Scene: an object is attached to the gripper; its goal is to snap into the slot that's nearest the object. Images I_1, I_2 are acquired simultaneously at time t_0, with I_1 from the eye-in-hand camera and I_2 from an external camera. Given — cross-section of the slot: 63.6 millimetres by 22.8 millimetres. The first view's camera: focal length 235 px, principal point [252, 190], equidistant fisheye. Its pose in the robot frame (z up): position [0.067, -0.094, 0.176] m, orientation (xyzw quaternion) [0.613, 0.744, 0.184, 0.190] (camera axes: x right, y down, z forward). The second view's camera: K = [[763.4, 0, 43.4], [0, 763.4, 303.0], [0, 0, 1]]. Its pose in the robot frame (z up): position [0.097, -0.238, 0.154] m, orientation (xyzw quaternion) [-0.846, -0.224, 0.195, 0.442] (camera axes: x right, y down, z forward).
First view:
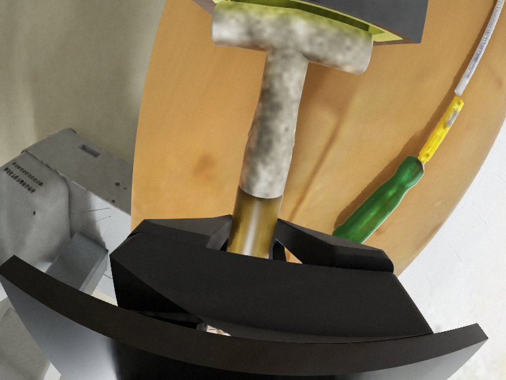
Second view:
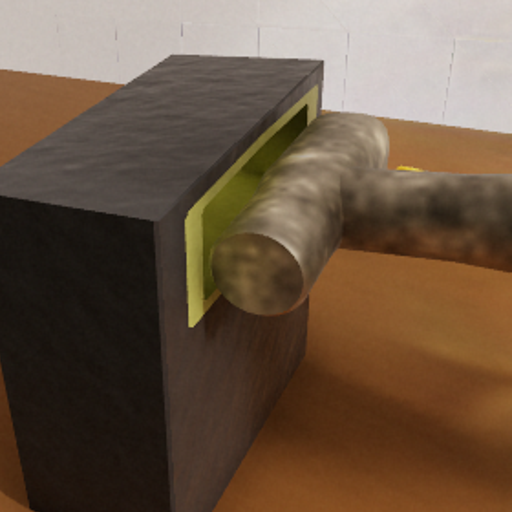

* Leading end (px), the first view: [296, 10]
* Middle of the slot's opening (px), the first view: [304, 11]
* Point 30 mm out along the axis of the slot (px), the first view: [290, 77]
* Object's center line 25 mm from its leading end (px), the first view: [285, 66]
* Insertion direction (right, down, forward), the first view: [0.18, -0.84, -0.51]
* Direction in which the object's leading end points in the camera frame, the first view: [0.17, -0.87, -0.47]
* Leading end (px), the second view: [259, 200]
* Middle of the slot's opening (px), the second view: [260, 193]
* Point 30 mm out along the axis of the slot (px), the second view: [402, 212]
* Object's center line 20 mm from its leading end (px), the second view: [351, 208]
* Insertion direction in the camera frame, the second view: [-0.82, -0.21, 0.53]
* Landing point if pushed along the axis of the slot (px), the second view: [255, 200]
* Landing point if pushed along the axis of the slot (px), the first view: [296, 9]
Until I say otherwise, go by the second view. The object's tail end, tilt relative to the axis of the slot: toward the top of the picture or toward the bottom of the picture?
Up
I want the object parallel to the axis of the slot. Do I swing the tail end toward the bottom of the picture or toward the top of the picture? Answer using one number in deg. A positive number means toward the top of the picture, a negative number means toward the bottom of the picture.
-3
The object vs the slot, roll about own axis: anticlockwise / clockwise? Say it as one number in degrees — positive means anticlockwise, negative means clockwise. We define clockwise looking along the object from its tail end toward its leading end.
1
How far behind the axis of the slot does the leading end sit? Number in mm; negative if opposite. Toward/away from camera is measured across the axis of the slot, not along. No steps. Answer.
-3
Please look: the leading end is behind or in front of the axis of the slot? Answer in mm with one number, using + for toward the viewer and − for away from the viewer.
3
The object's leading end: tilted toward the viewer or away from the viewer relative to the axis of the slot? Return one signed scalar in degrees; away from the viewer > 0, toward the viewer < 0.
1
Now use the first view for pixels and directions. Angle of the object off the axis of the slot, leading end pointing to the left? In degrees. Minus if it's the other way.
1
